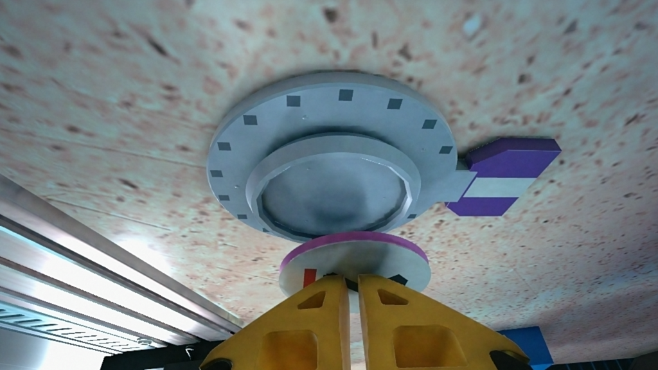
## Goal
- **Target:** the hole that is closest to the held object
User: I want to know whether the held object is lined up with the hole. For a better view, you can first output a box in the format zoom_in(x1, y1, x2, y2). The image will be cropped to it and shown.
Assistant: zoom_in(170, 20, 520, 370)
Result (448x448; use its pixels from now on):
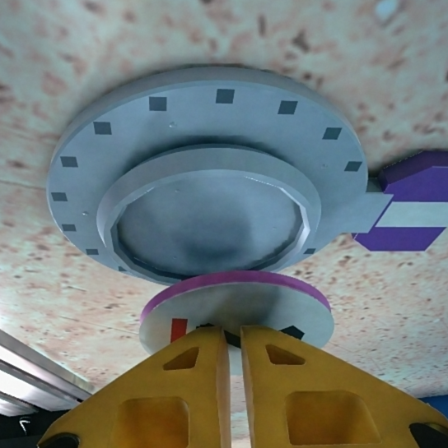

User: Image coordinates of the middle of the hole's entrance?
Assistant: [210, 240]

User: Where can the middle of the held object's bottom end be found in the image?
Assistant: [234, 323]

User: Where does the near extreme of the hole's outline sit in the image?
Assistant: [203, 177]

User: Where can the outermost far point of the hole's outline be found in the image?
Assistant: [215, 284]

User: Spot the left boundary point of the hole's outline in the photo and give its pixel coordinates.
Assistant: [115, 248]

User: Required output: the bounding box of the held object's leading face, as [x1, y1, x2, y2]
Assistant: [140, 268, 330, 362]

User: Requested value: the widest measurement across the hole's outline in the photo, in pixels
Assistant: 193 px

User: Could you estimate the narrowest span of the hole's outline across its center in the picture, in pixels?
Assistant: 106 px

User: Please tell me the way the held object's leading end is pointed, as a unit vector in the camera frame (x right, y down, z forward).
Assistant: [-0.02, -0.73, 0.68]

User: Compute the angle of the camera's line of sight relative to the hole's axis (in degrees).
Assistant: 57°

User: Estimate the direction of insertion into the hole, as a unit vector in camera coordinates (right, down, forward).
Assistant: [-0.05, -0.79, 0.61]

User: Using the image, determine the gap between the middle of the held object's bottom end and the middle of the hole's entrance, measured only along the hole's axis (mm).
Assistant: 16.3 mm

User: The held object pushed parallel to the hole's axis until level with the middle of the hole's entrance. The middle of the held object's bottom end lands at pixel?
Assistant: [228, 257]

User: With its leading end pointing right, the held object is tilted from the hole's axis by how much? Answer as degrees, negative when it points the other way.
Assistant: 1

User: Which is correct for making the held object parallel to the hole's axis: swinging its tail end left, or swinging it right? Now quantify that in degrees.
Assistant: Right, 1°

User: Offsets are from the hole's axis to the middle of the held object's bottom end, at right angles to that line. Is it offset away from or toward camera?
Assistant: Away

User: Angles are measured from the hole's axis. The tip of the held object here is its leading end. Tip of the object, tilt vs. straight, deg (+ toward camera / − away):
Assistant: -6°

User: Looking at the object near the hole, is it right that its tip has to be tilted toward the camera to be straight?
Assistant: Yes
